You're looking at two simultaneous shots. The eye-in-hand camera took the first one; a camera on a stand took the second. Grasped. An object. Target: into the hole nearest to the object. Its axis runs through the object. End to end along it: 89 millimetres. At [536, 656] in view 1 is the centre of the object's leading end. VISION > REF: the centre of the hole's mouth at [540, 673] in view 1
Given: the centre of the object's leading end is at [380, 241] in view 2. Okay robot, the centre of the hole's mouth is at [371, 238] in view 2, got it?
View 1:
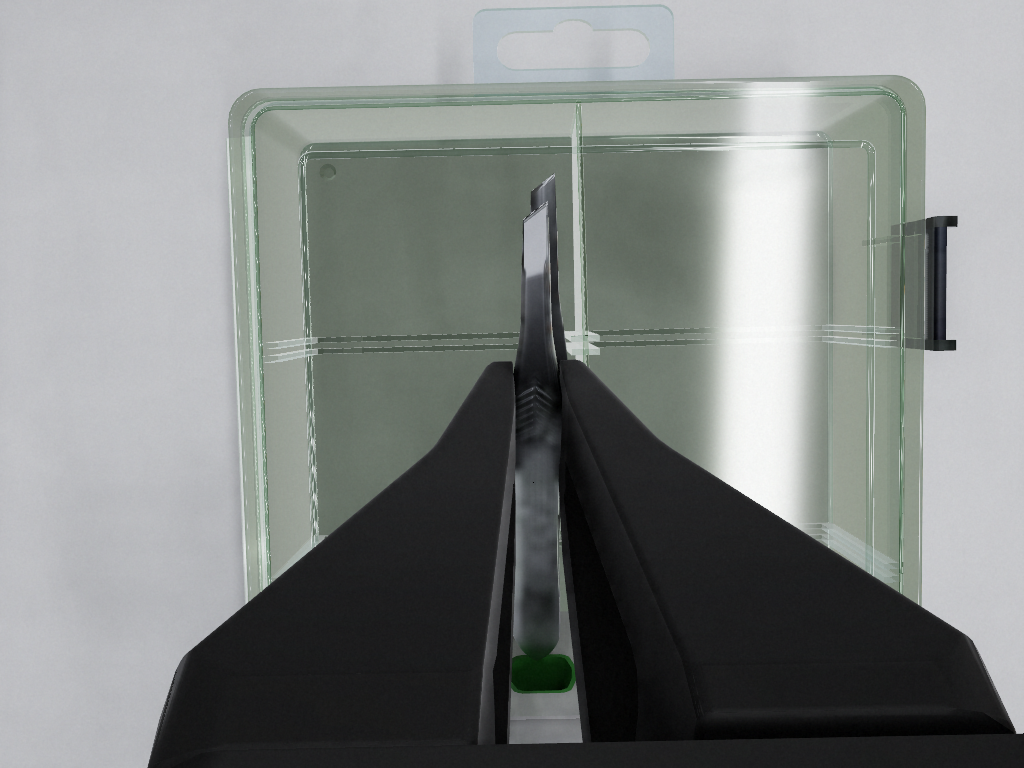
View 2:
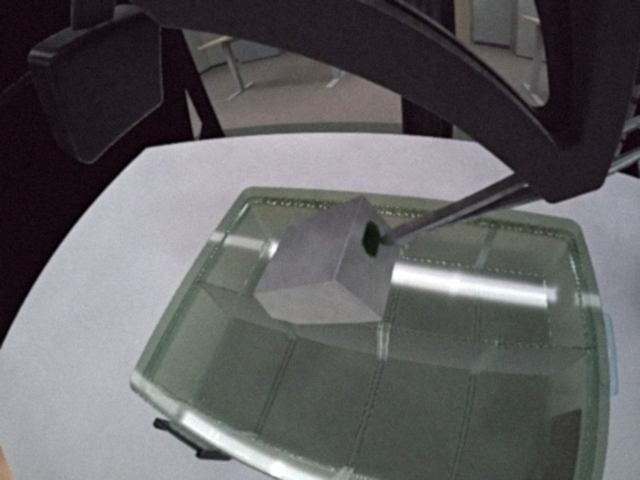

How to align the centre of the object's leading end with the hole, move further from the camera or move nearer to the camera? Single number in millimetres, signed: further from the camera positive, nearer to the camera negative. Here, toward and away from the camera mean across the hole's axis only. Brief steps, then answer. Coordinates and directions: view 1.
View 1: leading end at [536, 656], hole at [540, 673]
View 2: leading end at [380, 241], hole at [371, 238]
Let g be the gap along the axis, d the offset away from view 1's camera, and s the offset to the right in view 1
s ≈ -0.8 mm
In view 1 it looks 2.8 mm out along the axis: 0.61 g + 0.79 d = 2.8
In view 2 it looks 1.5 mm across the axis (down is positive): 0.77 d + 0.63 s = 1.5
Solving: g = 1.2 mm, d = 2.6 mm
So: -2.6

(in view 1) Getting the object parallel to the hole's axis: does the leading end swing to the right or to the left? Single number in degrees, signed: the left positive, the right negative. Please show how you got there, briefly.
Leading end at [536, 656]
50 mm back along its center line: [537, 441]
If it were straight, that would be at [537, 421]
The difference has a component of 0.3 px to the left
At about 7.32 px/mm, that's 0.3 / 7.32 = 0.0 mm
Its tail end leans asin(0.0 / 50) = 0° that way
So: 0

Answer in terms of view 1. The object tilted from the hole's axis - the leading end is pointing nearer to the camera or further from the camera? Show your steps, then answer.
If it were straight, the object would be seen about 39° from end-on
It's seen about 34° from end-on
Its tail end leans 39 - 34 = 5° nearer to the camera, so its leading end points further from the camera
So: further

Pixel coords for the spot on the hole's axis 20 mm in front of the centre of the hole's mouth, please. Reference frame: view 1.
[541, 590]

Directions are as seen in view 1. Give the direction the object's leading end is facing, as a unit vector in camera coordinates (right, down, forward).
[0.01, 0.76, 0.65]

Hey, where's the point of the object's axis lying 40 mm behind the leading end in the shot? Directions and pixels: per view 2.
[510, 191]

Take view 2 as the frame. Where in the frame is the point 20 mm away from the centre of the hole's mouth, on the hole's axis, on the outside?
[433, 220]

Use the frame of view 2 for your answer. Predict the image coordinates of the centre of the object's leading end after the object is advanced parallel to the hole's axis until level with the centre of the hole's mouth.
[377, 242]

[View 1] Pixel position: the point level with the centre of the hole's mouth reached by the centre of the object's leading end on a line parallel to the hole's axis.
[536, 661]
